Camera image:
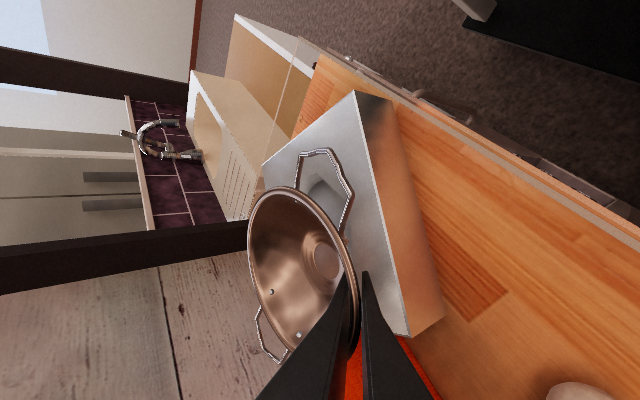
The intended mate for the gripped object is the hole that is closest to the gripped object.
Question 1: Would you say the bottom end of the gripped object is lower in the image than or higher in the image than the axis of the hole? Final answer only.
Lower

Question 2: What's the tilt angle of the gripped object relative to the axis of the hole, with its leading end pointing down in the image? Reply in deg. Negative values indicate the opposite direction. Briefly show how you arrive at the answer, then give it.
Leading end at (327, 261)
30 mm back along its center line: (287, 276)
If it were straight, that would be at (286, 271)
The difference has a component of 5.1 px down in the image
At about 1.84 px/mm, that's 5.1 / 1.84 = 2.8 mm
Its tail end leans asin(2.8 / 30) = 5° that way, so its leading end points up in the image
Final answer: -5

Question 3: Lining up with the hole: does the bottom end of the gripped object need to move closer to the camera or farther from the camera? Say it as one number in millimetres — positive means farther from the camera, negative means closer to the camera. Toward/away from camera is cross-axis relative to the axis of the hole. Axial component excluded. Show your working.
Leading end at (327, 261), hole at (311, 234)
Gap along the axis ≈ 15.1 mm
Pushed straight in, it lands at (344, 256)
Its miss has a component of 27.7 px closer to the camera
Scale that way ≈ 0.86 px/mm
Offset = 27.7 / 0.86 = 32.2 mm
Final answer: 32.2

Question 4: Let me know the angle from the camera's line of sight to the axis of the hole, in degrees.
54°
